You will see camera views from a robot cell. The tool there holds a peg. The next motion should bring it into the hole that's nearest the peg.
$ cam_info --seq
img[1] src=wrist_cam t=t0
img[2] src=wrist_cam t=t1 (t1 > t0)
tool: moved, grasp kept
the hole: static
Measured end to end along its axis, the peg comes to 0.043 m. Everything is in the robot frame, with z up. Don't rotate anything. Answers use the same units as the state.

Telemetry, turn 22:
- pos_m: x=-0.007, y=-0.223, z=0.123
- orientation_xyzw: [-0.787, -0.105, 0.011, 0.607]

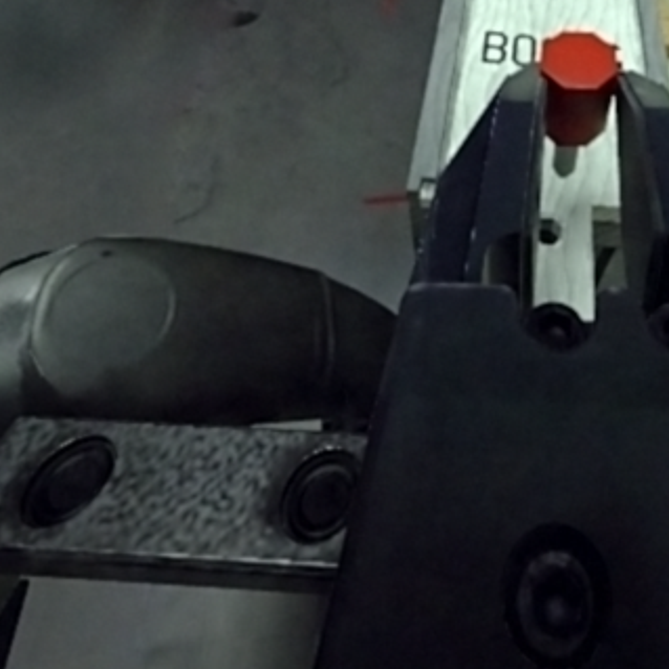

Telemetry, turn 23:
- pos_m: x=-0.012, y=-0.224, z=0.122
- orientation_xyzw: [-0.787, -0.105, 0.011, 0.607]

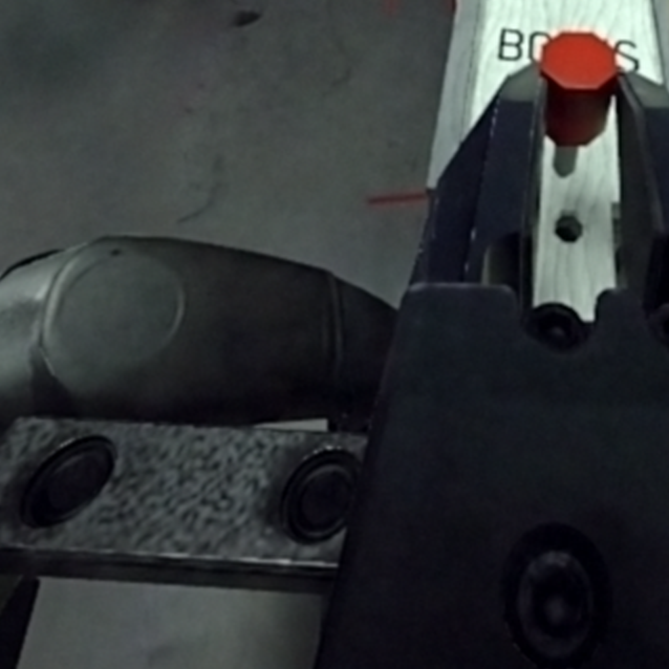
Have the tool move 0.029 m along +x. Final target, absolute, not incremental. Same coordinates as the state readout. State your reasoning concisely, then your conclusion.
Now at x=-0.012, y=-0.224, z=0.122
Move by x=0.029, y=0.000, z=0.000
x: -0.012 + 0.029 = 0.017
y: -0.224 + 0.000 = -0.224
z: 0.122 + 0.000 = 0.122
So: x=0.017, y=-0.224, z=0.122
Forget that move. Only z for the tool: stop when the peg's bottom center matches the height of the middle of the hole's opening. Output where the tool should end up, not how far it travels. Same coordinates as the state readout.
x=-0.012, y=-0.224, z=0.111
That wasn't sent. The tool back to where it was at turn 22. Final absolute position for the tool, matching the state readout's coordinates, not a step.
x=-0.007, y=-0.223, z=0.123
